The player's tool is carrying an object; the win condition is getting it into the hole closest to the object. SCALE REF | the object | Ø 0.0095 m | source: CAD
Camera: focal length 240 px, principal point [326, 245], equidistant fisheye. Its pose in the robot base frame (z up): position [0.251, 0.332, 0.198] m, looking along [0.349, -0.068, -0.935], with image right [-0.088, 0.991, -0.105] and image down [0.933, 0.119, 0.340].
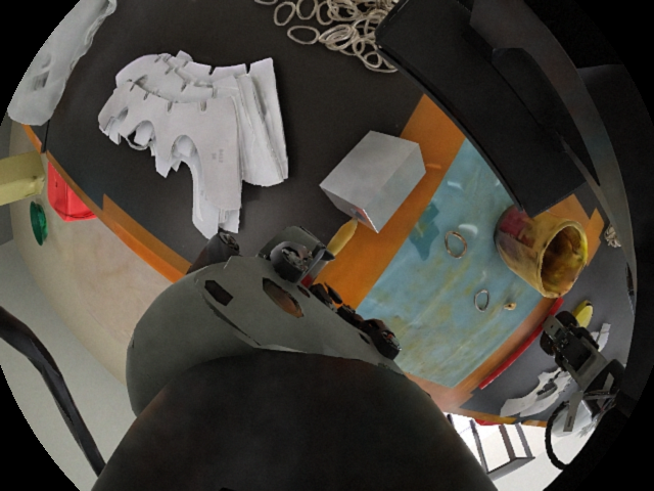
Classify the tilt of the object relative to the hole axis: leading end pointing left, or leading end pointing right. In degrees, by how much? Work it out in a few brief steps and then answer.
Leading end at [357, 217]
50 mm back along its center line: [309, 276]
If it were straight, that would be at [308, 275]
The difference has a component of 1.2 px right
At about 1.54 px/mm, that's 1.2 / 1.54 = 0.8 mm
Its rear end leans asin(0.8 / 50) = 1° that way, so its leading end points left
Answer: left, 1°
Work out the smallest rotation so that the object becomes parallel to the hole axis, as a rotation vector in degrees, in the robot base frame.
[2, 3, 0]
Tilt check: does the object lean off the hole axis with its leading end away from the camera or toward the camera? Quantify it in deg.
away, 4°
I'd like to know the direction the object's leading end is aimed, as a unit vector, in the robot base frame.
[-0.74, 0.53, -0.42]
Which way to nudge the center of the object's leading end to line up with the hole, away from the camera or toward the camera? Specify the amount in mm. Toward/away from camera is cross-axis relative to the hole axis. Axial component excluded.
Hard to tell from this view: probably between 11.0 mm toward and 2.0 mm away. A closer look or another angle would help.
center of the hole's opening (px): [358, 215]
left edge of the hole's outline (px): [350, 208]
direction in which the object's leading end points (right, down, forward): [0.63, -0.77, 0.10]
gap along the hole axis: 0.1 mm
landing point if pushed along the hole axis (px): [358, 217]
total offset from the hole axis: 7.1 mm
